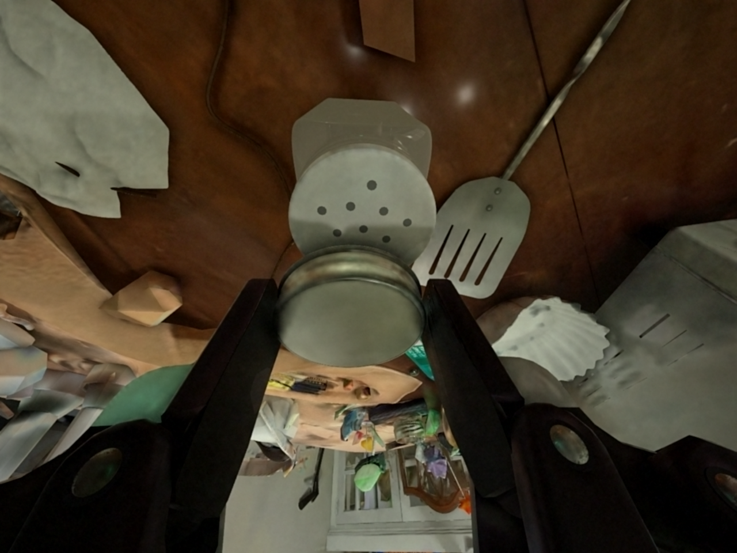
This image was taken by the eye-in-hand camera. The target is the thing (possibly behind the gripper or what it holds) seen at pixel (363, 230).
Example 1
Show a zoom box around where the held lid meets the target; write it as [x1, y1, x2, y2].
[140, 80, 460, 400]
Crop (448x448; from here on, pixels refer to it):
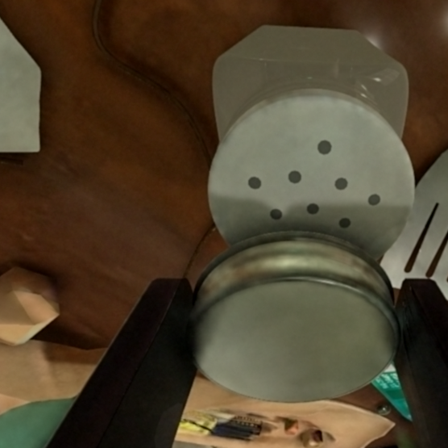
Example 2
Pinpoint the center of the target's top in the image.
(312, 211)
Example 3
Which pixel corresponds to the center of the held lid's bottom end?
(296, 312)
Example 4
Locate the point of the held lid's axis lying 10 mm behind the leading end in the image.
(295, 349)
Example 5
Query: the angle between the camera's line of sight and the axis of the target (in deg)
31 deg
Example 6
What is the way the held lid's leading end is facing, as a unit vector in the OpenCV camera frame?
[-0.05, -0.66, 0.75]
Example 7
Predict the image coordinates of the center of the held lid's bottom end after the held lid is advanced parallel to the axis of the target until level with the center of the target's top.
(296, 295)
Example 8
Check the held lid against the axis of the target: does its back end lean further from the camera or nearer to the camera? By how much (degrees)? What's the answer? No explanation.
nearer, 1 deg
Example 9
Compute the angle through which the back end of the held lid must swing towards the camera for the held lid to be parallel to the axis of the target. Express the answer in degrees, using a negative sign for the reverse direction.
-1
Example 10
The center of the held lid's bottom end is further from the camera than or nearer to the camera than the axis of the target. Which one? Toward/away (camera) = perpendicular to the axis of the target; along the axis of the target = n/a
further
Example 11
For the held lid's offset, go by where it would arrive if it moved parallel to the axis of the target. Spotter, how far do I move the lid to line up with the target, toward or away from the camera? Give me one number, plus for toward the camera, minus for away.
+23 mm
